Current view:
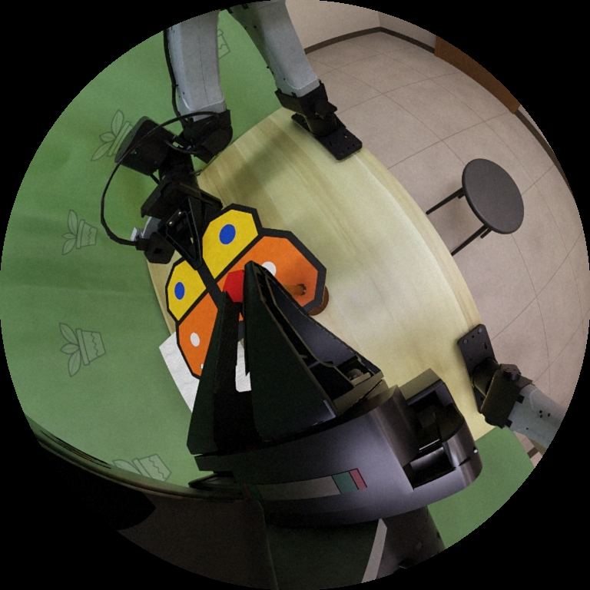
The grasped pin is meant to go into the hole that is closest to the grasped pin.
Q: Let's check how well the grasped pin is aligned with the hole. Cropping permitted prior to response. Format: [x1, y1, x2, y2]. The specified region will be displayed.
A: [240, 220, 340, 320]
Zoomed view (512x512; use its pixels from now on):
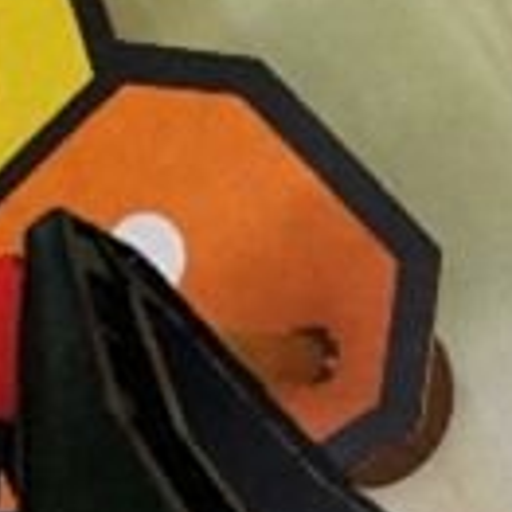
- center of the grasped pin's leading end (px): (303, 359)
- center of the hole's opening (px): (308, 356)
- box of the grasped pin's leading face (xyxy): [280, 335, 326, 384]
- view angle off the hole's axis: 18 degrees
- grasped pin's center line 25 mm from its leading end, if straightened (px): (247, 361)
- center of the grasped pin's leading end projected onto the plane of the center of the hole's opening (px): (304, 359)
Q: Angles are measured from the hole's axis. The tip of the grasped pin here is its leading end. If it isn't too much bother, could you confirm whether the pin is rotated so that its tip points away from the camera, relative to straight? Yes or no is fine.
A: No
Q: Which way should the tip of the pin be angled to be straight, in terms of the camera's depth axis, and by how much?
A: Away from the camera, 3°
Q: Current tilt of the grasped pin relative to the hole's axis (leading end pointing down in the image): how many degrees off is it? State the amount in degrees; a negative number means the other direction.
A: +2
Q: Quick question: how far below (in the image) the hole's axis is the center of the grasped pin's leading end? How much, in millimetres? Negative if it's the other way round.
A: +0.5
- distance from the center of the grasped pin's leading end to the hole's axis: 0.9 mm
